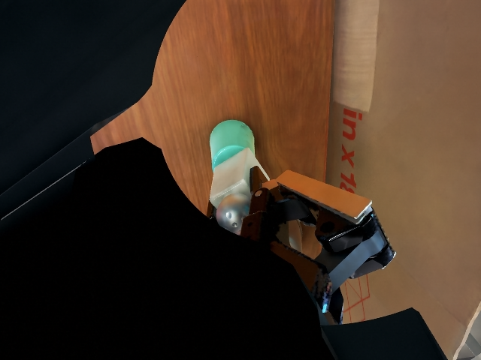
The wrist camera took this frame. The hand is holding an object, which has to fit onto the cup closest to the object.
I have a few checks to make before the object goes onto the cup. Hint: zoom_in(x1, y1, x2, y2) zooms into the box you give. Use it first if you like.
zoom_in(150, 120, 280, 250)
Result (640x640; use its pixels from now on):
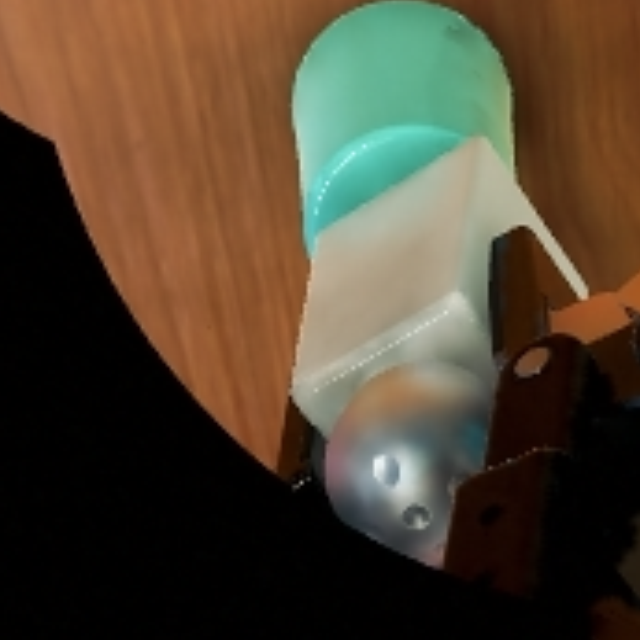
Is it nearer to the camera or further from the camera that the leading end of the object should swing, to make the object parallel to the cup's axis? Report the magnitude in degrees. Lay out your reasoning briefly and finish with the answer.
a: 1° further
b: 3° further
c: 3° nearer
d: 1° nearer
If it were straight, the object would be seen about 26° from end-on
It's seen about 23° from end-on
Its rear end leans 26 - 23 = 3° nearer to the camera, so its leading end points further from the camera
Final answer: c
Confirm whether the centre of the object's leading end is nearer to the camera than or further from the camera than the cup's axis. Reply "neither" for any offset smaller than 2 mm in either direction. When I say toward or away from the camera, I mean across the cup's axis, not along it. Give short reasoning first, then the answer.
Leading end at (452, 262), cup at (412, 230)
Gap along the axis ≈ 5.2 mm
Pushed straight on, it lands at (451, 249)
Its miss has a component of 23.3 px further from the camera
Scale that way ≈ 5.07 px/mm
Offset = 23.3 / 5.07 = 4.6 mm
Final answer: Further
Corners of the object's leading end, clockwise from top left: (313, 233), (482, 129), (591, 291), (426, 384)
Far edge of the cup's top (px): (424, 324)
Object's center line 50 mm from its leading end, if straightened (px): (475, 415)
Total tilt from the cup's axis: 7°
